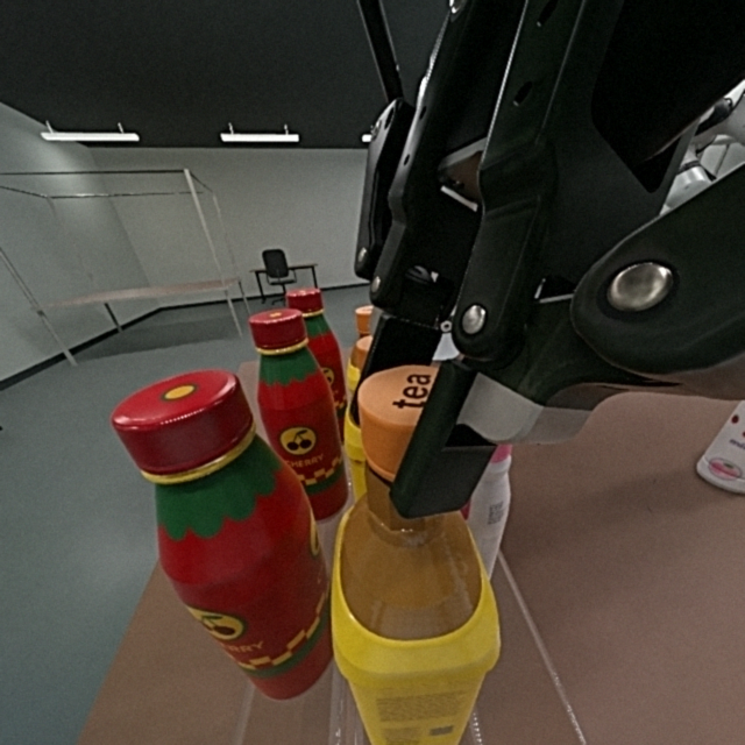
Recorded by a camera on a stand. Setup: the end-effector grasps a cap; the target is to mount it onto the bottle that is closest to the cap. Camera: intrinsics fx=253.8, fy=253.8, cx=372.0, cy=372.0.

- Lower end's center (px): [412, 445]
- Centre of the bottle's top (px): [403, 459]
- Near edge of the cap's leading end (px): [413, 488]
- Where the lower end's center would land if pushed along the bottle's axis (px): [412, 451]
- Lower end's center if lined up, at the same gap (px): [403, 453]
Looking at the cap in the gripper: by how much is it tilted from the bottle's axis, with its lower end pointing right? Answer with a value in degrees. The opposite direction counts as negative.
0
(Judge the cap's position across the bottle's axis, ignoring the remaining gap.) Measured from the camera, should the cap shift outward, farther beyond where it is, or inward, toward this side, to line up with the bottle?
Inward
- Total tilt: 1°
